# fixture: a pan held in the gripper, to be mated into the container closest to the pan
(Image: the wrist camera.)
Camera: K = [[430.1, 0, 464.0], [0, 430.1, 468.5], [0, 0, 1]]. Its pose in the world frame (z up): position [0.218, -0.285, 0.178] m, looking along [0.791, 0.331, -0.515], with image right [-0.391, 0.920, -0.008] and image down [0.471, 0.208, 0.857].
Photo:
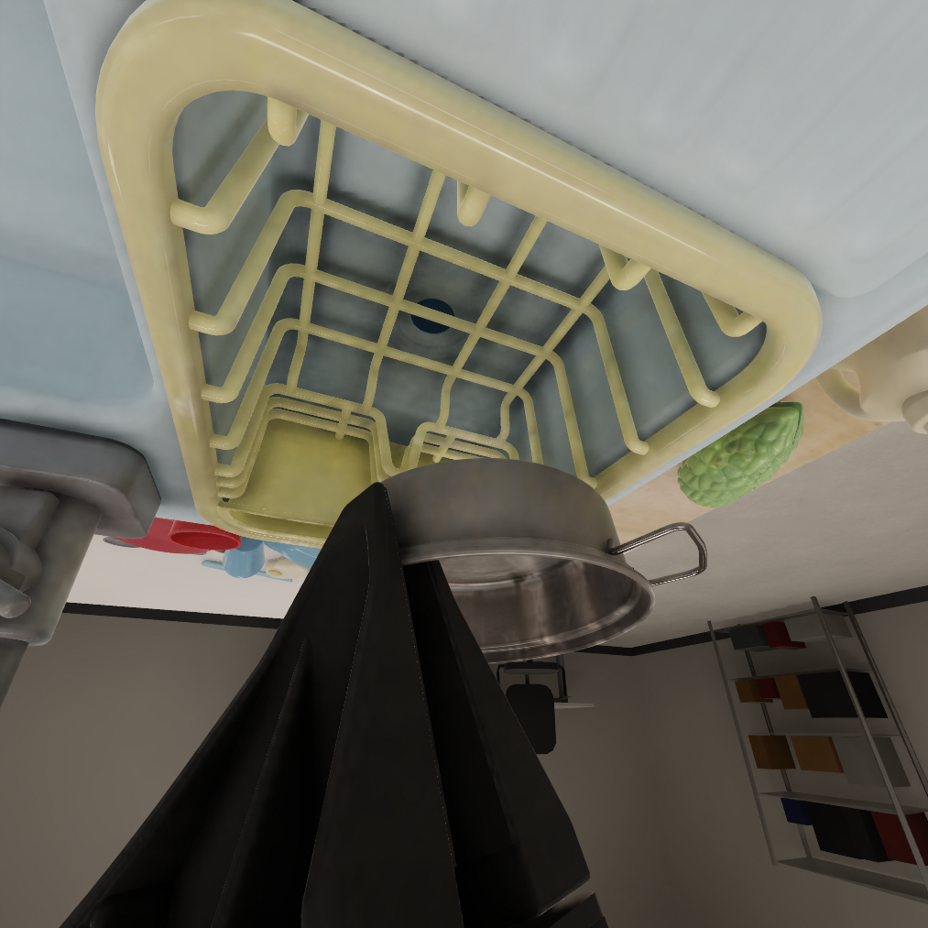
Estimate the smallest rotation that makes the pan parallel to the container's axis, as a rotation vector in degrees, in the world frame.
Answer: [0, 6, 0]

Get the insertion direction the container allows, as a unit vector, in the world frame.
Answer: [0.00, 0.00, -1.00]

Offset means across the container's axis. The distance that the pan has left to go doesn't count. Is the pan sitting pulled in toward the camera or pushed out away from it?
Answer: Pushed out away from the camera, 16.8 mm.

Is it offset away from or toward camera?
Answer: Away

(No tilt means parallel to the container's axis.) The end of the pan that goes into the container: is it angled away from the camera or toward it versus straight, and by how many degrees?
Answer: Away from the camera, 6°

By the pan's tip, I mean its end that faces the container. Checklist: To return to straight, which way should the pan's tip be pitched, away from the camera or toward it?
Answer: The tip should be pitched 6° toward the camera.

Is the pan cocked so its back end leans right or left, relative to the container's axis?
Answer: Right

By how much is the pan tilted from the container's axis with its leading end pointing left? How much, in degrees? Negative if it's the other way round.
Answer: 2

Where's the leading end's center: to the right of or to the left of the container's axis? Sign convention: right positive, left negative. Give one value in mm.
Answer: 19.3

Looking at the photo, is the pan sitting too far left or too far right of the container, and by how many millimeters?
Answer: Too far right, 19.3 mm

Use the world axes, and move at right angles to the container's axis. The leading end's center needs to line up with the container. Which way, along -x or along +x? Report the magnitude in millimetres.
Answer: -x, 9.1 mm

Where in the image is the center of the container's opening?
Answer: x=419, y=468

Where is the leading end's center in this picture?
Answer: x=475, y=533

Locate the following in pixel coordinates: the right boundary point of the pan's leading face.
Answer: x=600, y=532

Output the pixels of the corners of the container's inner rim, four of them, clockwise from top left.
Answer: x=130, y=23, x=817, y=345, x=484, y=569, x=218, y=530

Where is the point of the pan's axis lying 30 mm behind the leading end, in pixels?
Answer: x=480, y=623

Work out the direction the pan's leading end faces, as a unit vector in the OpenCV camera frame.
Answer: [-0.04, -0.80, 0.60]

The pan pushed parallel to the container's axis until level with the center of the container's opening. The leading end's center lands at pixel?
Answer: x=474, y=494

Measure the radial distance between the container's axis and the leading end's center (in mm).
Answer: 25.6 mm
